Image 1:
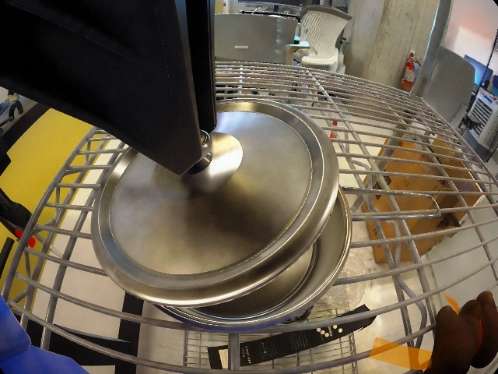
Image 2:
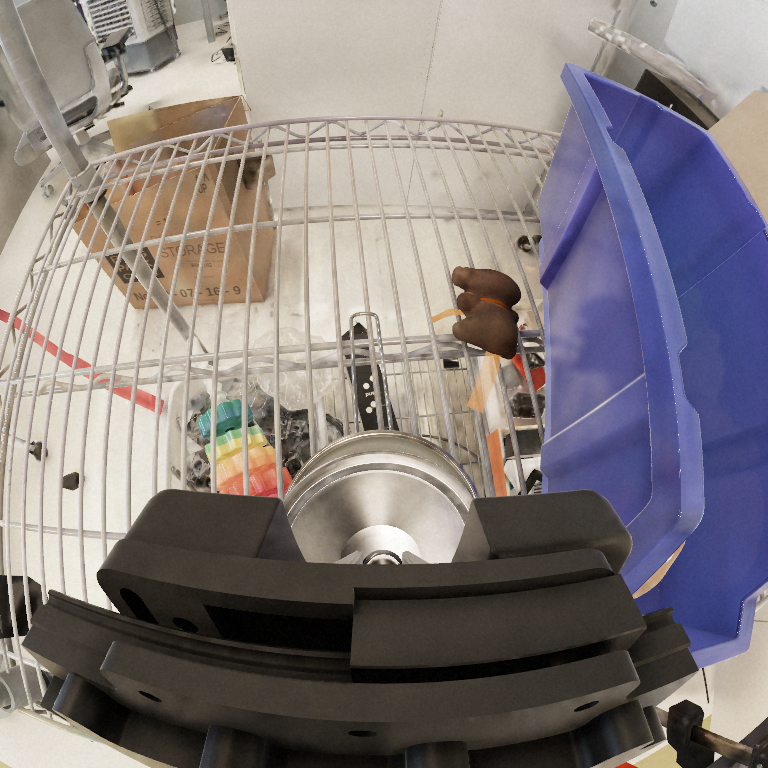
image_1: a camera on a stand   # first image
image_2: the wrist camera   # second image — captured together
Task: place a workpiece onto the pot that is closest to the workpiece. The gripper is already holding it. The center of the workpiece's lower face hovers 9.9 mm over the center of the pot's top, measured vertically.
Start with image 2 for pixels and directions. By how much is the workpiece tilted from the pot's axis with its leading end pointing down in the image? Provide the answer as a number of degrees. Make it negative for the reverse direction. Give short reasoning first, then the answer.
Leading end at [379, 561]
10 mm back along its center line: [381, 568]
If it were straight, that would be at [380, 563]
The difference has a component of 5.3 px down in the image
At about 2.33 px/mm, that's 5.3 / 2.33 = 2.3 mm
Its rear end leans asin(2.3 / 10) = 13° that way, so its leading end points up in the image
=> -13

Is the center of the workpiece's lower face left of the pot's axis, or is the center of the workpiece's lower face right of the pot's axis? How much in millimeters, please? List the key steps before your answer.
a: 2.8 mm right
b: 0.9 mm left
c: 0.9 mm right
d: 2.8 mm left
Leading end at [379, 561], pot at [384, 531]
Gap along the axis ≈ 9.9 mm
Pushed straight on, it lands at [378, 559]
Its miss has a component of 6.1 px left
Scale that way ≈ 2.15 px/mm
Offset = 6.1 / 2.15 = 2.8 mm
=> d

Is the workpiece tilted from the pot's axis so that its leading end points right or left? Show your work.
Leading end at [379, 561]
10 mm back along its center line: [381, 568]
If it were straight, that would be at [380, 563]
The difference has a component of 1.2 px right
At about 2.42 px/mm, that's 1.2 / 2.42 = 0.5 mm
Its rear end leans asin(0.5 / 10) = 3° that way, so its leading end points left
=> left

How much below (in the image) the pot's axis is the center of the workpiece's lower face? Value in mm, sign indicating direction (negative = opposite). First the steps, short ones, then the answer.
Leading end at [379, 561], pot at [384, 531]
Gap along the axis ≈ 9.9 mm
Pushed straight on, it lands at [378, 559]
Its miss has a component of 27.8 px down in the image
Scale that way ≈ 2.09 px/mm
Offset = 27.8 / 2.09 = 13.3 mm
=> +13.3
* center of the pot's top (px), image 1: [232, 196]
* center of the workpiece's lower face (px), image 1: [199, 170]
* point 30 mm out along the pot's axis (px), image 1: [232, 131]
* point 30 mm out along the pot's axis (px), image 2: [389, 532]
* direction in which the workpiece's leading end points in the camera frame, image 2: [-0.12, 0.13, 0.98]
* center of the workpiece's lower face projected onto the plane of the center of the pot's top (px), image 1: [202, 187]

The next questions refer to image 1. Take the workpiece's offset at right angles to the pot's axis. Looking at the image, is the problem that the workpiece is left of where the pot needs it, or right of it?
It's left of it.
